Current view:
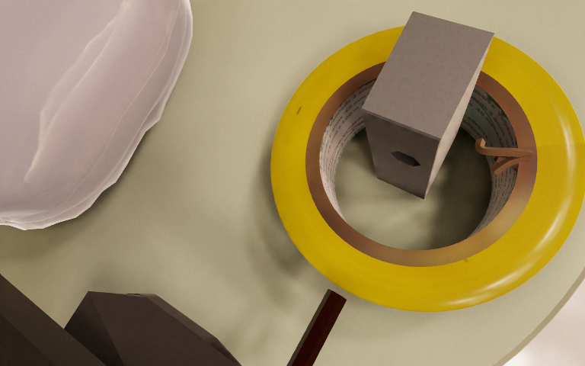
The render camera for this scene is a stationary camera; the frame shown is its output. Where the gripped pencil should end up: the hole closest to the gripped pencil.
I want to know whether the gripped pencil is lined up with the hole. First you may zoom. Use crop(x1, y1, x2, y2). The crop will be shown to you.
crop(240, 76, 530, 366)
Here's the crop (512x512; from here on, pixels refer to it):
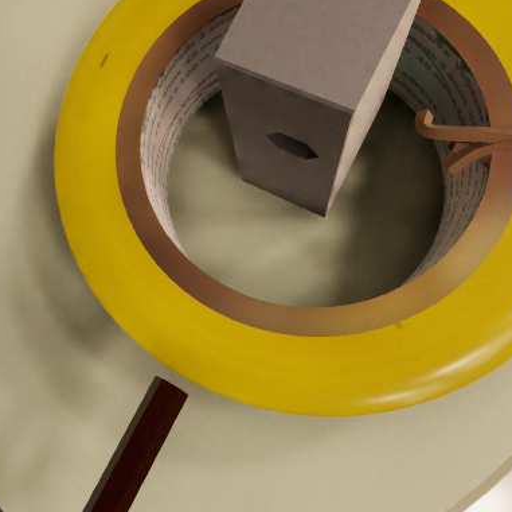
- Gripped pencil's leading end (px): [172, 384]
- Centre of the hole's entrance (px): [292, 146]
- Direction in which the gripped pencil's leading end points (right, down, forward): [0.51, -0.83, 0.25]
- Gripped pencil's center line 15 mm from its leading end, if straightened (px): [137, 452]
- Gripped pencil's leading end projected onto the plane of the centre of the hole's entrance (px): [293, 146]
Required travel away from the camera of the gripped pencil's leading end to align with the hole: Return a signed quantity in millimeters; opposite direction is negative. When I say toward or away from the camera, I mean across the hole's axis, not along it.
0
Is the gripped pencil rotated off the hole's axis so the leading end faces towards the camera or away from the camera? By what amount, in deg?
10° away
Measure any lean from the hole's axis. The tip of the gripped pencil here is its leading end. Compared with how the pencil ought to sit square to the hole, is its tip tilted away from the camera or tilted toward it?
Away from the camera
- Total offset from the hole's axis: 0 mm
